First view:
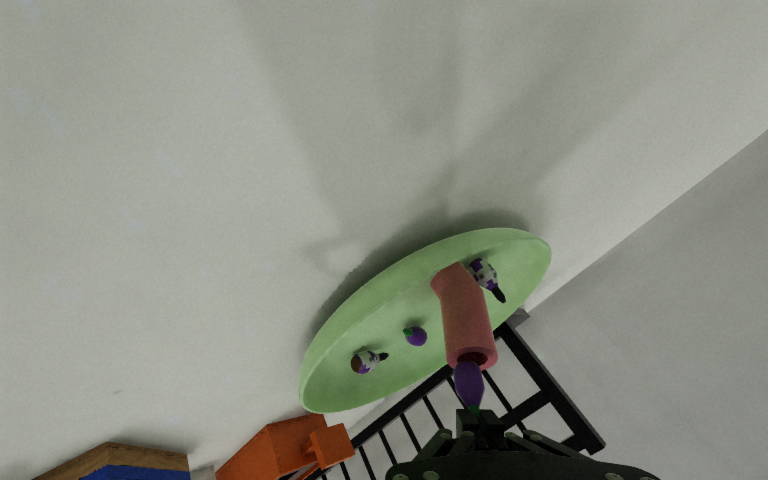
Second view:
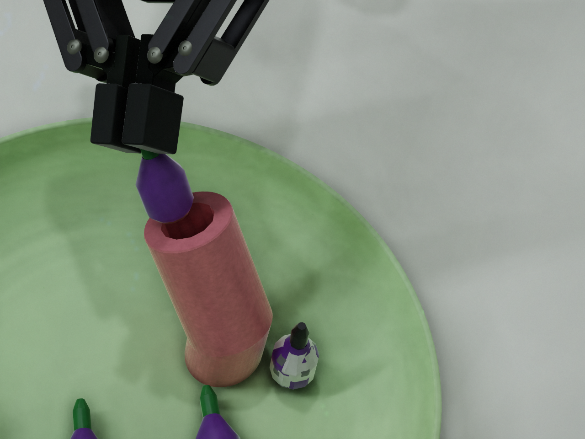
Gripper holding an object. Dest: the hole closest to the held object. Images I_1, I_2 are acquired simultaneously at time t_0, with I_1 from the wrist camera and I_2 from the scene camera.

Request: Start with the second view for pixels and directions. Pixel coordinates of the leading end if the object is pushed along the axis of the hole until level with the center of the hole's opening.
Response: (176,221)
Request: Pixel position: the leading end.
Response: (172,213)
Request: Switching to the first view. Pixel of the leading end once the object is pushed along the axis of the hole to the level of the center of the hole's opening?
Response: (464,359)
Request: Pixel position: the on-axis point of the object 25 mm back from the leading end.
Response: (474,411)
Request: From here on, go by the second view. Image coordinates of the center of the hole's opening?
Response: (187,220)
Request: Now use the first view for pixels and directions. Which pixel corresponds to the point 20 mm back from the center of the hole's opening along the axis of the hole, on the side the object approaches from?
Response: (478,395)
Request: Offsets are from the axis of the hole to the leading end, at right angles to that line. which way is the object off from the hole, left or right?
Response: left
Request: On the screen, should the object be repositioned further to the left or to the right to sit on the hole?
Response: It should be repositioned further to the right.
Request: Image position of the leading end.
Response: (465,365)
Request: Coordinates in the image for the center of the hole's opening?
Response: (472,359)
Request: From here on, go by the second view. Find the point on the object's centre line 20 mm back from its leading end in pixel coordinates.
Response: (154,161)
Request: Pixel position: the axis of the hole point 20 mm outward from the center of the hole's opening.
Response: (167,170)
